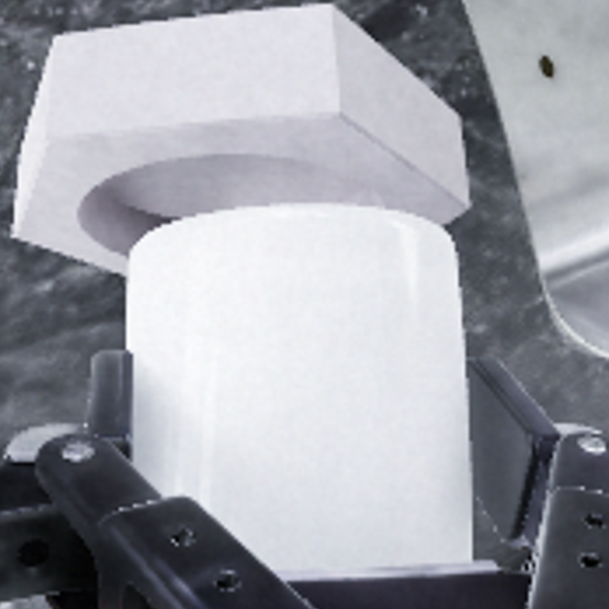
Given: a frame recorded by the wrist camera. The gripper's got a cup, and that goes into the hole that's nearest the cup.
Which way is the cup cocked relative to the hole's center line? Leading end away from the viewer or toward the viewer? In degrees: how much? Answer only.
toward, 6°
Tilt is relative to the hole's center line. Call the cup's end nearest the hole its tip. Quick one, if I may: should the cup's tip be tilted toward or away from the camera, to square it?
Away
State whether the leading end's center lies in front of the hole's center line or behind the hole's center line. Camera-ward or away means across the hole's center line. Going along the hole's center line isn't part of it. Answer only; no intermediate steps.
in front
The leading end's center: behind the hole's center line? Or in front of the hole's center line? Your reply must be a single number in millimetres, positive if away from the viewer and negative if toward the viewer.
-13.1
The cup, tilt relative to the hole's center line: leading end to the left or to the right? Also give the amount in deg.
left, 1°
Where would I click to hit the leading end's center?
x=291, y=247
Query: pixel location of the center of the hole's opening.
x=231, y=223
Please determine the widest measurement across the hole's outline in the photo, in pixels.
310 px
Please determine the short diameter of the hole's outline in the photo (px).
119 px
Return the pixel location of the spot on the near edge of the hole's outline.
x=224, y=154
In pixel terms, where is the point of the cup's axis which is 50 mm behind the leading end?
x=296, y=495
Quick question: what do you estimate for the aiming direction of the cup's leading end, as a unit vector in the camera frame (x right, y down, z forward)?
[0.01, -0.98, 0.19]
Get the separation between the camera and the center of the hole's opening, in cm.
18.9 cm
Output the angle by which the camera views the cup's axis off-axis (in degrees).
76°
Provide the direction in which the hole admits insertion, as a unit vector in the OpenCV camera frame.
[0.04, -0.95, 0.30]
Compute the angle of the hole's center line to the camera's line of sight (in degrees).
68°
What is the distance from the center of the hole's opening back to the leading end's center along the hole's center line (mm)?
10.7 mm
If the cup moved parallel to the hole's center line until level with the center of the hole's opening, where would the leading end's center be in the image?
x=290, y=199
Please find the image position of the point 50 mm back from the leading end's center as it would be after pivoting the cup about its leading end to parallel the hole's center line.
x=293, y=495
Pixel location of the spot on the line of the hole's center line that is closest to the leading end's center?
x=231, y=268
